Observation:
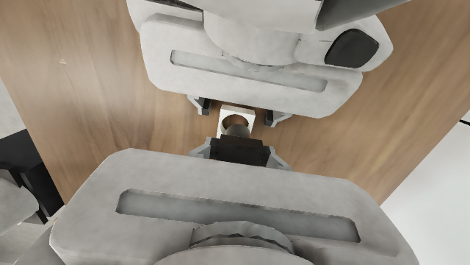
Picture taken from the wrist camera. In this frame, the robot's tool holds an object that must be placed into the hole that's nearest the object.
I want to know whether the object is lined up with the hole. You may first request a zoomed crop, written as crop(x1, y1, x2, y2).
crop(180, 80, 280, 180)
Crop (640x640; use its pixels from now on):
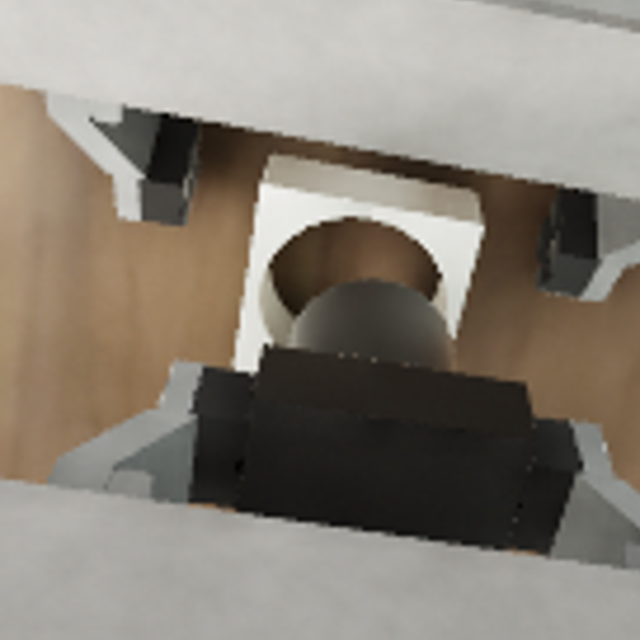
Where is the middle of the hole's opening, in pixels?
(352, 303)
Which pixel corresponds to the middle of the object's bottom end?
(371, 350)
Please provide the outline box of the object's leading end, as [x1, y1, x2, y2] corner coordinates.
[290, 277, 452, 417]
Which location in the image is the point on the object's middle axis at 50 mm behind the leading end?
(367, 493)
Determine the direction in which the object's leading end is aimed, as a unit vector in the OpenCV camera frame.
[0.03, -0.50, 0.86]
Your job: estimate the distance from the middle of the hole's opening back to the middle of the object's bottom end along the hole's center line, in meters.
0.0033 m
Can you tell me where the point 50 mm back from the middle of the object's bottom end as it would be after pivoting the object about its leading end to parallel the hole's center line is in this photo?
(367, 489)
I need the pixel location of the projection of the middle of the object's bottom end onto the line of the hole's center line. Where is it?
(352, 311)
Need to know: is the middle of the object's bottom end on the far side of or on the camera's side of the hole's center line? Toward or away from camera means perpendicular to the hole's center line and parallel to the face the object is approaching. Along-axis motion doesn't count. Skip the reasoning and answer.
Far side
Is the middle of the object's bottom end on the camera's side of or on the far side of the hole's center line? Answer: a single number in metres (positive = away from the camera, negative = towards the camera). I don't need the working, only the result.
0.0095
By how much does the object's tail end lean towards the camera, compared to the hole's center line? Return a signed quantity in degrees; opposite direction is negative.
-1
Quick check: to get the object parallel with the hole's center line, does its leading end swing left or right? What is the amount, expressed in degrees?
0°
